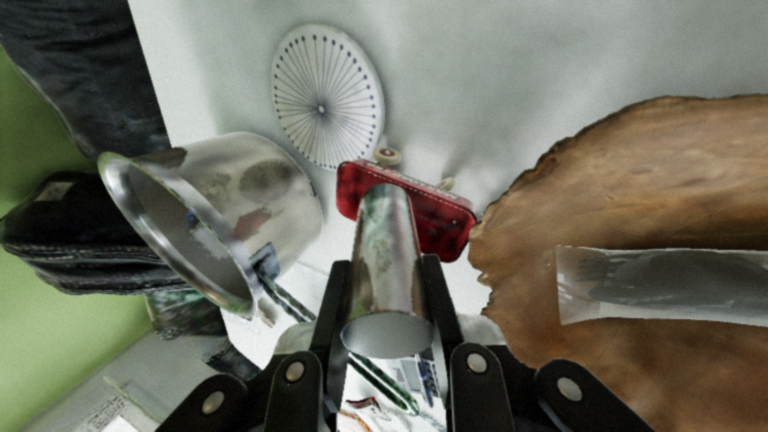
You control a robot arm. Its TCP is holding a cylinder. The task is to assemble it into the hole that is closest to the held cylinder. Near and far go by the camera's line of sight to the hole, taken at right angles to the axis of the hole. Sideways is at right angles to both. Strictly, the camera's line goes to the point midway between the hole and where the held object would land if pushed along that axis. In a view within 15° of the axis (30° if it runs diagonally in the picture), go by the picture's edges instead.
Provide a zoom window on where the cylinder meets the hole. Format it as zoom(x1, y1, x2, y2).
zoom(130, 62, 500, 432)
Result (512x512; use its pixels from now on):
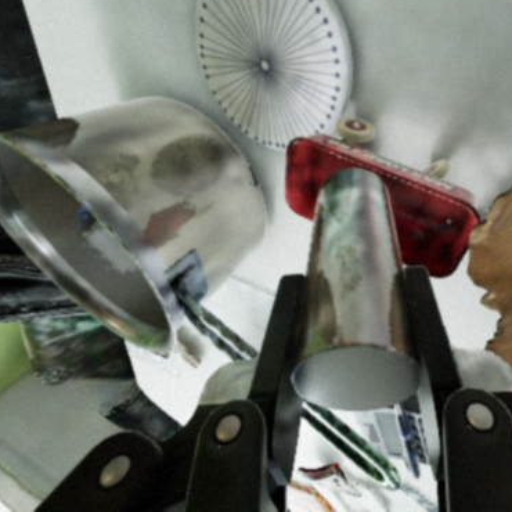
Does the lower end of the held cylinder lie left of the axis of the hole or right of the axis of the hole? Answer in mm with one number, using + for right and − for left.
-8.7
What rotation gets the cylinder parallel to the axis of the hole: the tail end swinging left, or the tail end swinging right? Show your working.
Leading end at (353, 199)
50 mm back along its center line: (354, 286)
If it were straight, that would be at (288, 273)
The difference has a component of 59.0 px right
At about 3.08 px/mm, that's 59.0 / 3.08 = 19.2 mm
Its tail end leans asin(19.2 / 50) = 23° that way, so its leading end points left
=> Left
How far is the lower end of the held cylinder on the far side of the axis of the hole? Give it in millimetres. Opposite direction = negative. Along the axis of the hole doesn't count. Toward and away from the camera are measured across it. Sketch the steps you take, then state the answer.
Leading end at (353, 199), hole at (368, 210)
Gap along the axis ≈ 11.3 mm
Pushed straight in, it lands at (363, 188)
Its miss has a component of 14.1 px closer to the camera
Scale that way ≈ 1.62 px/mm
Offset = 14.1 / 1.62 = 8.7 mm
=> -8.7
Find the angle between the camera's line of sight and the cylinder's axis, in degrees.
34 degrees
